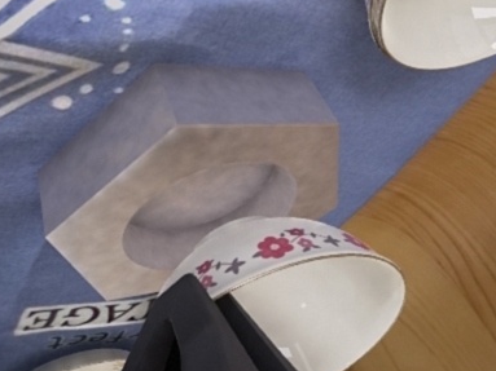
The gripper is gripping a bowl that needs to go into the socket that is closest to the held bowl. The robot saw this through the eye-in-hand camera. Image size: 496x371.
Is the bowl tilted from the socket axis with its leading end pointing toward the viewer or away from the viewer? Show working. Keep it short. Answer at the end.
If it were straight, the bowl would be seen about 66° from end-on
It's seen about 57° from end-on
Its rear end leans 66 - 57 = 9° toward the viewer, so its leading end points away from the viewer
Answer: Away
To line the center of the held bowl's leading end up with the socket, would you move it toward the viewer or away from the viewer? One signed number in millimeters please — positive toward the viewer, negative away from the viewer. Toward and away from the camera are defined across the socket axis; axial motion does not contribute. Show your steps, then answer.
Leading end at [238, 251], socket at [213, 220]
Gap along the axis ≈ 33.4 mm
Pushed straight in, it lands at [210, 180]
Its miss has a component of 38.6 px toward the viewer
Scale that way ≈ 1.19 px/mm
Offset = 38.6 / 1.19 = 32.4 mm
Answer: -32.4
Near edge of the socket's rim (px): [194, 172]
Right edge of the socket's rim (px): [296, 186]
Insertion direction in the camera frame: [-0.34, -0.68, 0.65]
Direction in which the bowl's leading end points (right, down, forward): [-0.33, -0.58, 0.74]
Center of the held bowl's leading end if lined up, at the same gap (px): [238, 288]
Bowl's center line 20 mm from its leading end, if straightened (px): [258, 303]
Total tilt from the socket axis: 8°
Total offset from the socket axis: 32.9 mm
